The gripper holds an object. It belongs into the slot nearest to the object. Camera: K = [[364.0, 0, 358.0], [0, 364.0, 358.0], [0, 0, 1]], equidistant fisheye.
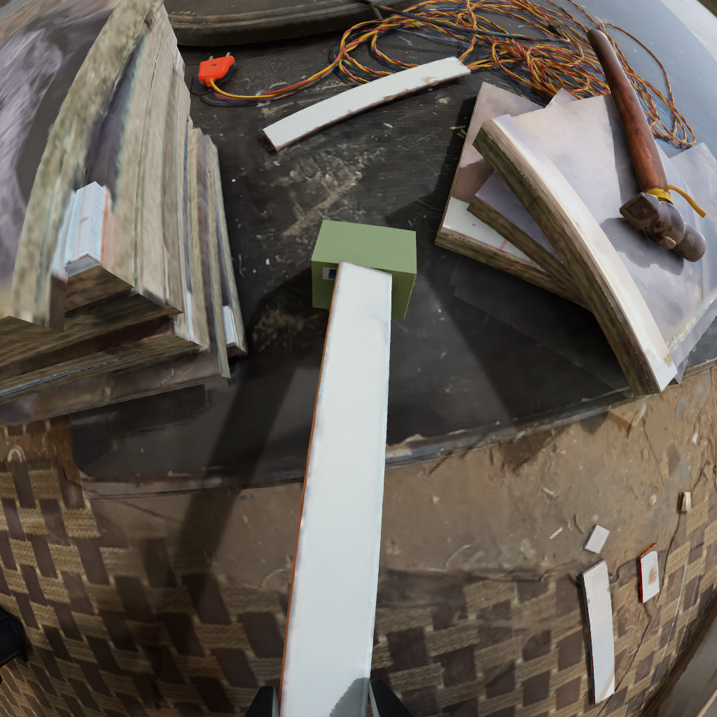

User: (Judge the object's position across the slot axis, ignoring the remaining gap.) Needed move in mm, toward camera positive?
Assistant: -6 mm
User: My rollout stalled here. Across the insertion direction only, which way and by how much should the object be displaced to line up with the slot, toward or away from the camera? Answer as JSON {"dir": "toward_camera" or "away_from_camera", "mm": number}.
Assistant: {"dir": "away_from_camera", "mm": 6}
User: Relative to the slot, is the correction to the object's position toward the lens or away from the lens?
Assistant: Away from the lens
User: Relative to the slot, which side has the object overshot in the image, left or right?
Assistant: Right
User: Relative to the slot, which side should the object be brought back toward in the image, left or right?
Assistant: Left
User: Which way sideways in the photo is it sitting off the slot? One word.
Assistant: right
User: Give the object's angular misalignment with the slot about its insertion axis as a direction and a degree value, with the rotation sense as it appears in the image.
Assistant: clockwise 13 deg
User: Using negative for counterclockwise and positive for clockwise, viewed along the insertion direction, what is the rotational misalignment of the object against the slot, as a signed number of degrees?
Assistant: +13°
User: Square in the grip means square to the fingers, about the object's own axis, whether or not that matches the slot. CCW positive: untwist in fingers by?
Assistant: +12°
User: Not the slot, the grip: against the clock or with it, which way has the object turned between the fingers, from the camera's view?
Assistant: with
